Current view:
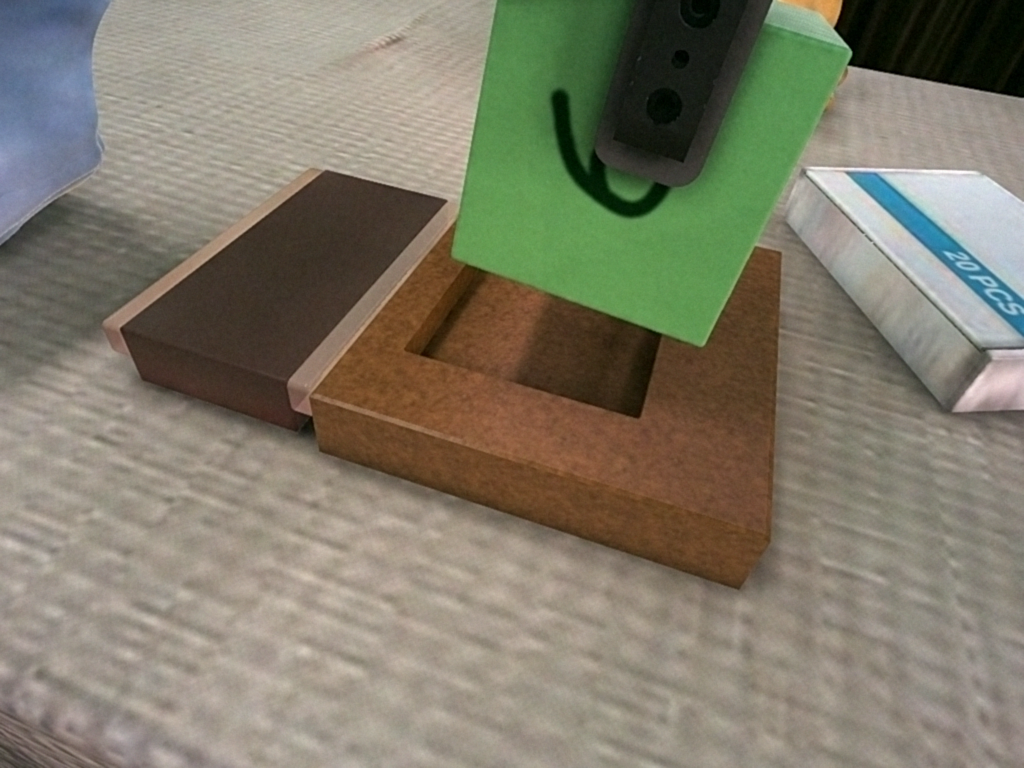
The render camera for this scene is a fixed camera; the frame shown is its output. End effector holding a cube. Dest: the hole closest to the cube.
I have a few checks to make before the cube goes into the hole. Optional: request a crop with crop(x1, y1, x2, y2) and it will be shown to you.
crop(300, 0, 910, 610)
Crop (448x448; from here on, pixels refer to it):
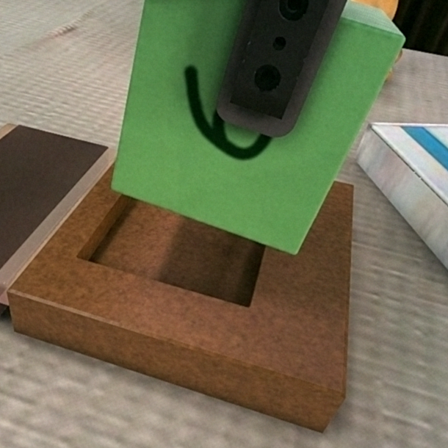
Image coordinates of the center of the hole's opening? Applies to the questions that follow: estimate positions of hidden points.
x=184, y=230
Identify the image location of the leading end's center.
x=219, y=184
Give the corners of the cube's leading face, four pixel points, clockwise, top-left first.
x=163, y=131, x=304, y=179, x=295, y=257, x=109, y=190
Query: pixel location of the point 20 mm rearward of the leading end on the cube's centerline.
x=235, y=135
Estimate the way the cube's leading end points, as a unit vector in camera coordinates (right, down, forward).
[-0.22, 0.76, 0.62]
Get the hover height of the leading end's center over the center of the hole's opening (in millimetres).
26.0 mm
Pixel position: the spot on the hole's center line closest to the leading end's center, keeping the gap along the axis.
x=193, y=177
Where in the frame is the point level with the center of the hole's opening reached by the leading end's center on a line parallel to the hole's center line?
x=208, y=237
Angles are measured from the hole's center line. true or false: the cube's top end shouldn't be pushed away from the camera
true
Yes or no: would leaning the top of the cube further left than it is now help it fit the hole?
yes
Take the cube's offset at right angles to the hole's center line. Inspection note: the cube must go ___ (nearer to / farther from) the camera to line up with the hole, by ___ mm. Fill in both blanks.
Farther from, 2.1 mm
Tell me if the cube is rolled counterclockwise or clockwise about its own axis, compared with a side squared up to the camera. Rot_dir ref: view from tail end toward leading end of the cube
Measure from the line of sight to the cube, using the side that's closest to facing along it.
Clockwise
